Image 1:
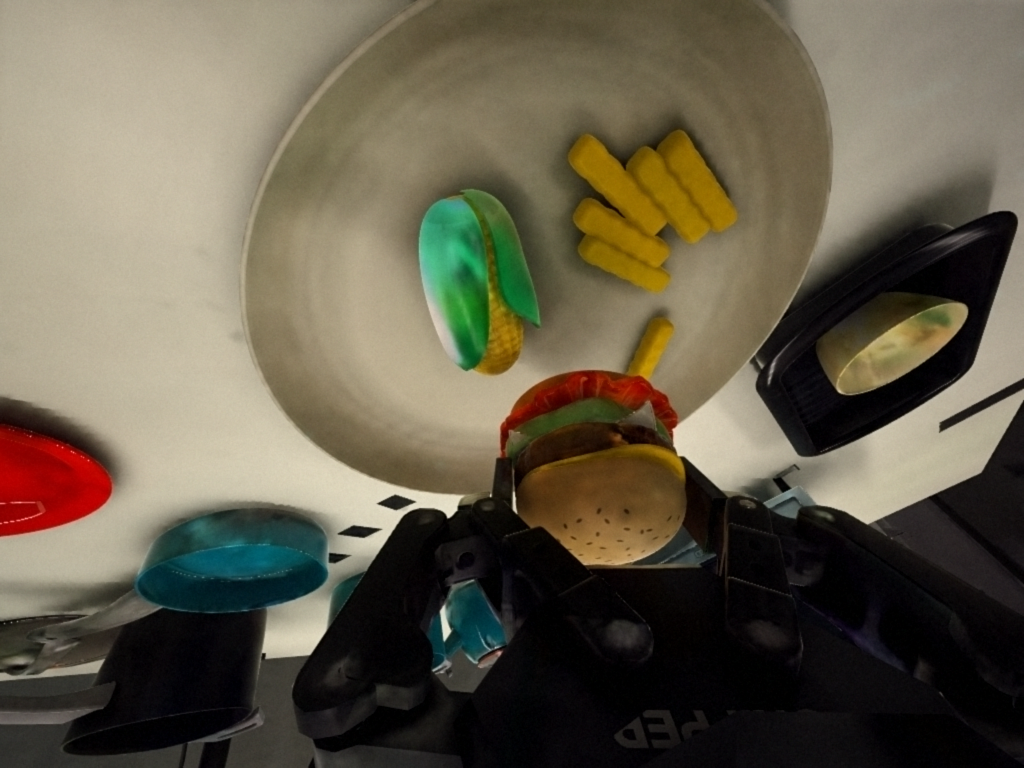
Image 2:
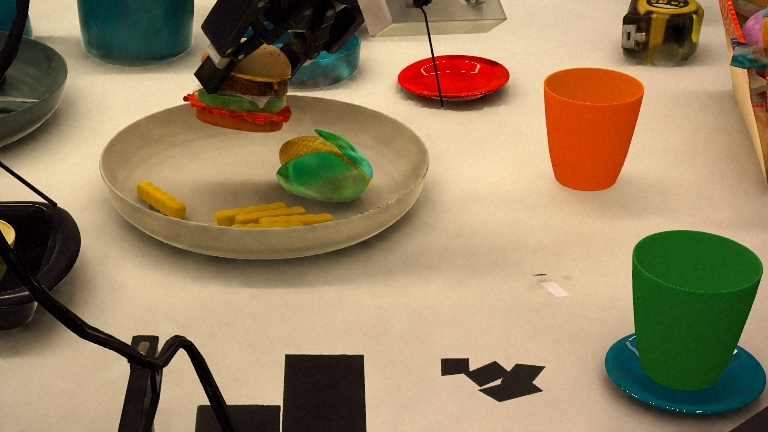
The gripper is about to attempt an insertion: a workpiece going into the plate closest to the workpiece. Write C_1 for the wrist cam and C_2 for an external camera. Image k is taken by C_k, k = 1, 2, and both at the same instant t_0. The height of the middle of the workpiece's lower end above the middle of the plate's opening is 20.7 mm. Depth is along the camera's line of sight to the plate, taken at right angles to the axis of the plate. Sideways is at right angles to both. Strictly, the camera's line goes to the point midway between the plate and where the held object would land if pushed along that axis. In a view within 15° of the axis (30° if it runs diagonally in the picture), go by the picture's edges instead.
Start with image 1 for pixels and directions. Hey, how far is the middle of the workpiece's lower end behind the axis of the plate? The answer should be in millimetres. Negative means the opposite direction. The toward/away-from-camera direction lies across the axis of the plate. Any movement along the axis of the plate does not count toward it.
+23.5
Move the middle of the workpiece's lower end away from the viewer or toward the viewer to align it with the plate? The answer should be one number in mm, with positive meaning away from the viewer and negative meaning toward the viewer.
-23.5
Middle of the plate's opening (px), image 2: (266, 155)
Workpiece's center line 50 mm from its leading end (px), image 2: (246, 58)
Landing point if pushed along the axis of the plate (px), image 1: (565, 386)
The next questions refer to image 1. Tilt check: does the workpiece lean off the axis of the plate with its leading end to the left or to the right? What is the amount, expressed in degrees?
Right, 14°
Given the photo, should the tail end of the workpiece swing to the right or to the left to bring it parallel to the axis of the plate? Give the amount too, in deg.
Right, 14°
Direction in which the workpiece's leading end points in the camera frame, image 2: [-0.14, 0.96, 0.23]
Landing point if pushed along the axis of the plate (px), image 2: (239, 148)
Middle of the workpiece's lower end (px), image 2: (238, 123)
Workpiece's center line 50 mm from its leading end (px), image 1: (597, 520)
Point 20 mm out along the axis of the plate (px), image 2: (265, 130)
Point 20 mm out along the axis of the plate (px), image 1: (577, 382)
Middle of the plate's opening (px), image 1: (561, 352)
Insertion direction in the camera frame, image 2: [-0.02, 0.90, 0.44]
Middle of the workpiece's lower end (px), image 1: (580, 416)
